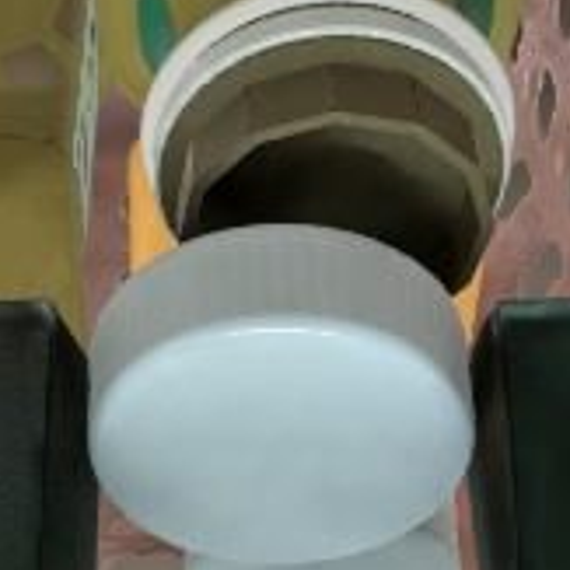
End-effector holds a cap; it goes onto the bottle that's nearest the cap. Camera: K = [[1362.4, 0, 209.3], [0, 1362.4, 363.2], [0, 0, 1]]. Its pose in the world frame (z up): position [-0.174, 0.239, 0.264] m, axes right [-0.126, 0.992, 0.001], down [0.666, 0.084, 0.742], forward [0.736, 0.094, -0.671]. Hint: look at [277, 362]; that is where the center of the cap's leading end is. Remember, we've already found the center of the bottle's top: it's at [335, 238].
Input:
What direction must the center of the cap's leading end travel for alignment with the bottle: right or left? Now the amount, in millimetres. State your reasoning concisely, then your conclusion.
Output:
Leading end at [277, 362], bottle at [335, 238]
Gap along the axis ≈ 11.1 mm
Pushed straight on, it lands at [274, 287]
Its miss has a component of 65.1 px left
Scale that way ≈ 9.34 px/mm
Offset = 65.1 / 9.34 = 7.0 mm
Answer: right, 7.0 mm
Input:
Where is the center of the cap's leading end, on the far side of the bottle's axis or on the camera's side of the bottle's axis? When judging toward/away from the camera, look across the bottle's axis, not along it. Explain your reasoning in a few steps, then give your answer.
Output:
Leading end at [277, 362], bottle at [335, 238]
Gap along the axis ≈ 11.1 mm
Pushed straight on, it lands at [274, 287]
Its miss has a component of 44.3 px away from the camera
Scale that way ≈ 6.73 px/mm
Offset = 44.3 / 6.73 = 6.6 mm
Answer: far side
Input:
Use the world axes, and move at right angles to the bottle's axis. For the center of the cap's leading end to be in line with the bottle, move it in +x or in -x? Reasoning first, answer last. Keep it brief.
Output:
Move right ≈ 7.0 mm, along [-0.23, 0.97, 0.00]
Move away from the camera ≈ -6.6 mm, along [0.97, 0.23, 0.00]
x: 7.0 × -0.23 + -6.6 × 0.97 = -8.0 mm
Answer: -x
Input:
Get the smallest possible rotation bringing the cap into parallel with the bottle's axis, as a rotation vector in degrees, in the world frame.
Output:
[-1, 1, 0]
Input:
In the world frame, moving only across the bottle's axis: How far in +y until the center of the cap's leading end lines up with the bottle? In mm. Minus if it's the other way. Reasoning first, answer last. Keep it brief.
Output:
Move right ≈ 7.0 mm, along [-0.23, 0.97, 0.00]
Move away from the camera ≈ -6.6 mm, along [0.97, 0.23, 0.00]
y: 7.0 × 0.97 + -6.6 × 0.23 = 5.3 mm
Answer: 5.3
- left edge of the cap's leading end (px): [92, 374]
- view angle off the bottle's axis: 43°
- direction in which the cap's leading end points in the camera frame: [0.01, -0.73, 0.68]
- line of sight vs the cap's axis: 47°
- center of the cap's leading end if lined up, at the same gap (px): [342, 314]
